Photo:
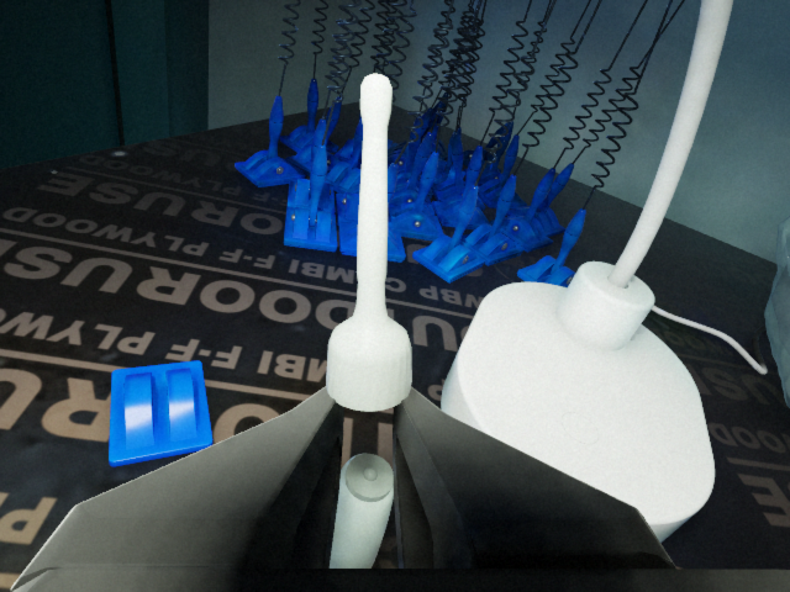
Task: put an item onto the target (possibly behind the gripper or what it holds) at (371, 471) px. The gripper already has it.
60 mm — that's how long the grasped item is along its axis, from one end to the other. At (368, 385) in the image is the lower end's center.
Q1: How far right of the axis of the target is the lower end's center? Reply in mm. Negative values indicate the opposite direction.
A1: -7.2

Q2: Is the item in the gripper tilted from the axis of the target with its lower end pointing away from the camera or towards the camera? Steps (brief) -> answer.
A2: If it were straight, the item would be seen about 44° from end-on
It's seen about 55° from end-on
Its rear end leans 55 - 44 = 11° away from the camera, so its lower end points towards the camera
Answer: Towards

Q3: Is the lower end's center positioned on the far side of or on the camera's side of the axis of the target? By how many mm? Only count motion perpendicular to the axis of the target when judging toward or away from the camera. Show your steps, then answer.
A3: Lower end at (368, 385), target at (371, 471)
Gap along the axis ≈ 39.9 mm
Pushed straight on, it lands at (337, 487)
Its miss has a component of 26.5 px towards the camera
Scale that way ≈ 3.34 px/mm
Offset = 26.5 / 3.34 = 7.9 mm
Answer: Camera's side, 7.9 mm

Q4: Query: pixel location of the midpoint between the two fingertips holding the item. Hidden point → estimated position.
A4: (368, 403)

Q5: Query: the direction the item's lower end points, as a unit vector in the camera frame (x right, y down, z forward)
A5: [-0.04, 0.91, 0.41]

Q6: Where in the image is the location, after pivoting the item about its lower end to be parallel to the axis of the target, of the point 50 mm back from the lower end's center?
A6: (435, 166)

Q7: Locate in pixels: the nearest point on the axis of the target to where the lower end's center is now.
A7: (408, 371)

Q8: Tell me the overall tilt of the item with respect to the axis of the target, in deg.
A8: 17°
